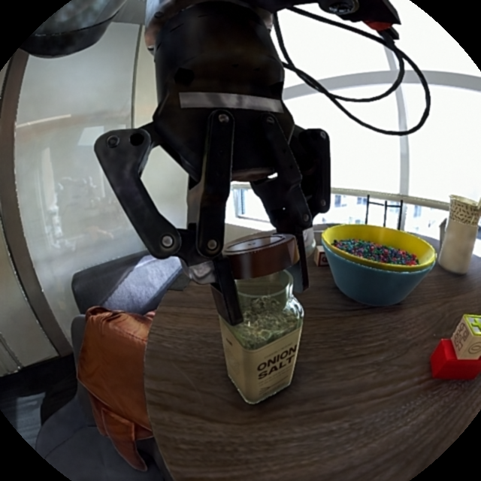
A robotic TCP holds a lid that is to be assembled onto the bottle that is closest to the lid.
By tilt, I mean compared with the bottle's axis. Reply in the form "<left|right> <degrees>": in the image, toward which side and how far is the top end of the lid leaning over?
left 11
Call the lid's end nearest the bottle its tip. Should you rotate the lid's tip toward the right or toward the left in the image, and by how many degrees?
Toward the left, 11°
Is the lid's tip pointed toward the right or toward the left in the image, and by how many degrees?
Toward the right, 11°
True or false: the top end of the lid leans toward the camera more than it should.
False
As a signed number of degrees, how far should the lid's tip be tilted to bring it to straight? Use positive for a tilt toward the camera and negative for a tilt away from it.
-10°
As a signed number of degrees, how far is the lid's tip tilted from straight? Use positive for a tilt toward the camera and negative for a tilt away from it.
+10°
